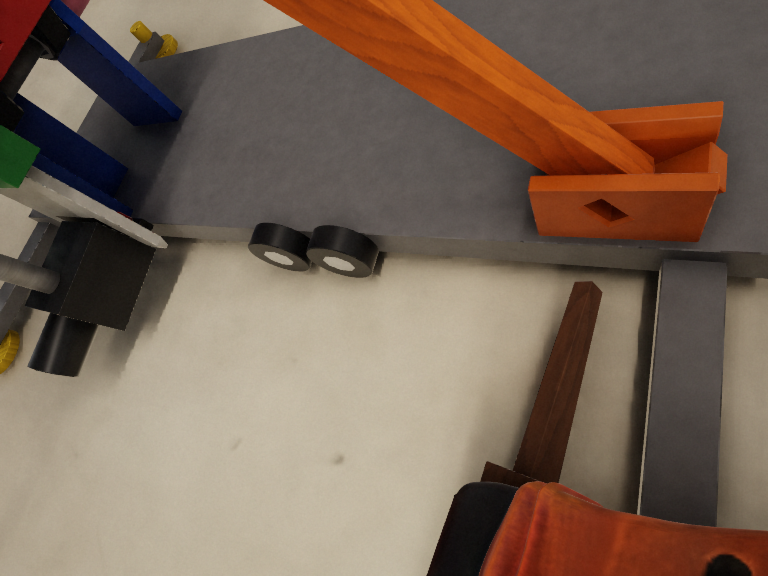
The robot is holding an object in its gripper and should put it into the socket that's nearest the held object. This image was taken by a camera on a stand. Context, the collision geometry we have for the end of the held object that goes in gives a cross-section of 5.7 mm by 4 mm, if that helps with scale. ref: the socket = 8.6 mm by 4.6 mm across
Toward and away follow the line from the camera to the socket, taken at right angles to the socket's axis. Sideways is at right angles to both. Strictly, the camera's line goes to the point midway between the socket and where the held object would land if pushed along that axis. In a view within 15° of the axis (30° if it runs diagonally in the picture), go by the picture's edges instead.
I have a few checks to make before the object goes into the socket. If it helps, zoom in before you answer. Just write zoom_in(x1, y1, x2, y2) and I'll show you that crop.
zoom_in(408, 110, 768, 470)
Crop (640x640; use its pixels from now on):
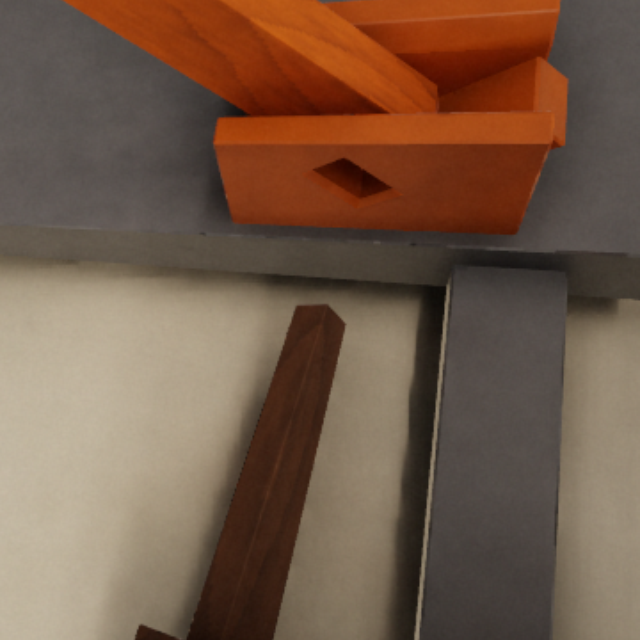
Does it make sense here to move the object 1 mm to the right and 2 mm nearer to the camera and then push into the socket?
Not yet. Tilt the object's back end 7° to the right and 4° further from the camera, pivoting on its leading end. Roll it 13° anticlockwise, as seen from its back end. Then make that move, and slide it straight in.
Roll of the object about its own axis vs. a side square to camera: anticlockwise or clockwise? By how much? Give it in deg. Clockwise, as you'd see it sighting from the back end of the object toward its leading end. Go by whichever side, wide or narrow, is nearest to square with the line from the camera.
32° anticlockwise
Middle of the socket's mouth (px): [351, 183]
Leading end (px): [321, 313]
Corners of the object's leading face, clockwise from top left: [294, 303], [328, 302], [348, 323], [314, 323]
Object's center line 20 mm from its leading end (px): [276, 474]
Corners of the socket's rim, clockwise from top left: [308, 174], [343, 161], [394, 192], [358, 203]
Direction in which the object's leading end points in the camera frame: [0.38, -0.88, 0.30]
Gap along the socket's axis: 16 mm
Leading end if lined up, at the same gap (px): [336, 309]
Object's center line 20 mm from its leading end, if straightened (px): [300, 483]
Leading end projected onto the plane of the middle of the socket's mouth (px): [336, 189]
